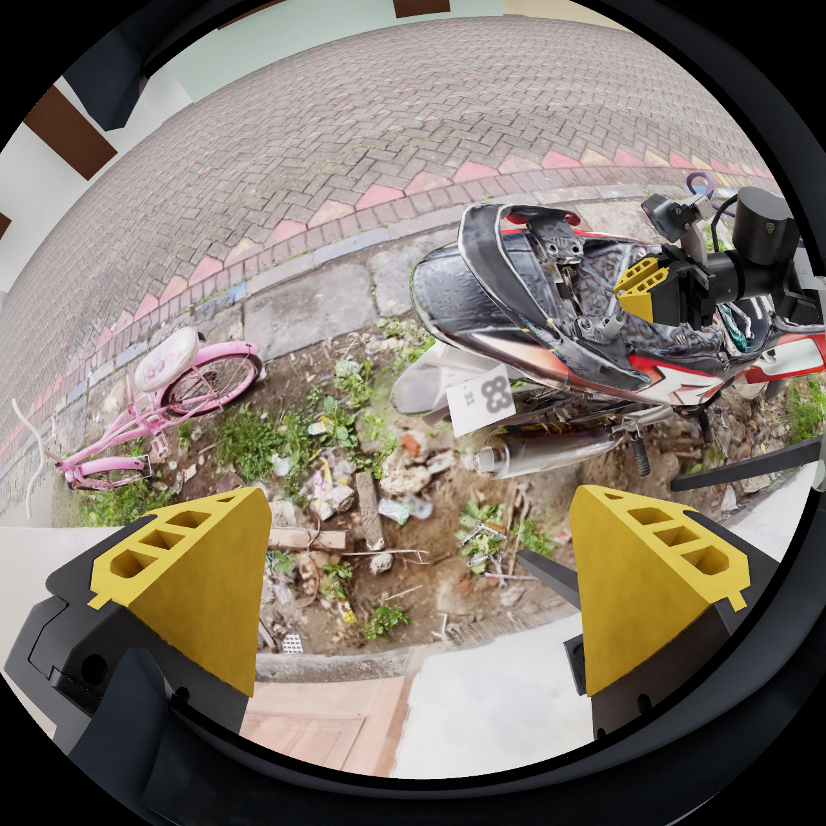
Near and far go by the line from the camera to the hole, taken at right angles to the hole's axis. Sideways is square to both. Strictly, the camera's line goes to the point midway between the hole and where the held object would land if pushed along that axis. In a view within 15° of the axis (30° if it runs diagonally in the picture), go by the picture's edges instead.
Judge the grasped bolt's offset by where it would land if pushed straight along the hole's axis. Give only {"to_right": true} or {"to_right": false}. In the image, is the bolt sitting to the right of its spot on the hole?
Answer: {"to_right": false}
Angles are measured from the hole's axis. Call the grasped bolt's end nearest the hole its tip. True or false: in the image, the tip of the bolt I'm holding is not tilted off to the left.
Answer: True
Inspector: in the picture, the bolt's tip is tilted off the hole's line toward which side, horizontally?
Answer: Right
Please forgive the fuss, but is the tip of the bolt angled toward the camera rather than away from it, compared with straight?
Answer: Yes
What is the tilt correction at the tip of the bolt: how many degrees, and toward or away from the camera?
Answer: 14° away from the camera
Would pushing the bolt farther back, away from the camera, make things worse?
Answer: Yes
